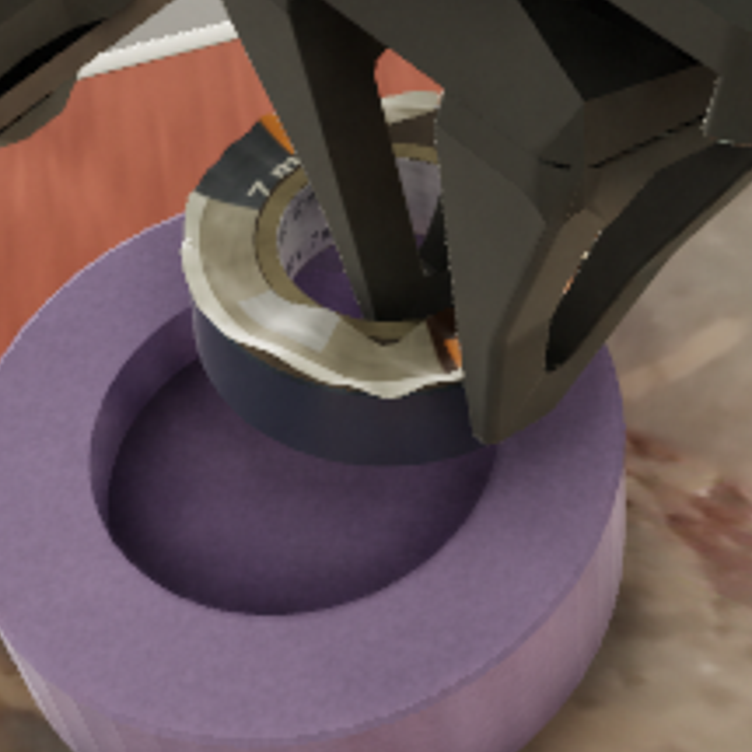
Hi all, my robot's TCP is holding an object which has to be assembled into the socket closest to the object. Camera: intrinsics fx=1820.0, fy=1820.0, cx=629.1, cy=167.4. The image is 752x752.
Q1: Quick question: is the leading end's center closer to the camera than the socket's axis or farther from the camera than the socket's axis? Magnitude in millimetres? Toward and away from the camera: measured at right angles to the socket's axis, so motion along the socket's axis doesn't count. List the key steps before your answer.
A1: Leading end at [390, 311], socket at [296, 430]
Gap along the axis ≈ 5.9 mm
Pushed straight in, it lands at [394, 333]
Its miss has a component of 75.5 px farther from the camera
Scale that way ≈ 5.15 px/mm
Offset = 75.5 / 5.15 = 14.7 mm
So: farther, 14.7 mm

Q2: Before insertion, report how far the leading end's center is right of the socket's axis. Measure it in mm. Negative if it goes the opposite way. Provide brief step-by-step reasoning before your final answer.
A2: Leading end at [390, 311], socket at [296, 430]
Gap along the axis ≈ 5.9 mm
Pushed straight in, it lands at [394, 333]
Its miss has a component of 114.7 px right
Scale that way ≈ 6.42 px/mm
Offset = 114.7 / 6.42 = 17.9 mm
So: 17.9

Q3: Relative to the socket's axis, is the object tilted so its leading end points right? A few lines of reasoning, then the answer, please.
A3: Leading end at [390, 311]
10 mm back along its center line: [390, 269]
If it were straight, that would be at [385, 272]
The difference has a component of 6.3 px right
At about 6.51 px/mm, that's 6.3 / 6.51 = 1.0 mm
Its back end leans asin(1.0 / 10) = 6° that way, so its leading end points left
So: no

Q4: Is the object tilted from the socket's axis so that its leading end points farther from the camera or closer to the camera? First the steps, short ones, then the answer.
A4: If it were straight, the object would be seen about 38° from end-on
It's seen about 40° from end-on
Its back end leans 40 - 38 = 2° farther from the camera, so its leading end points closer to the camera
So: closer
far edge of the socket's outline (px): [270, 275]
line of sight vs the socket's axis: 35°
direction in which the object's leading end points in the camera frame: [-0.09, 0.70, 0.70]
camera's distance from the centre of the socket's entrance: 28.9 cm
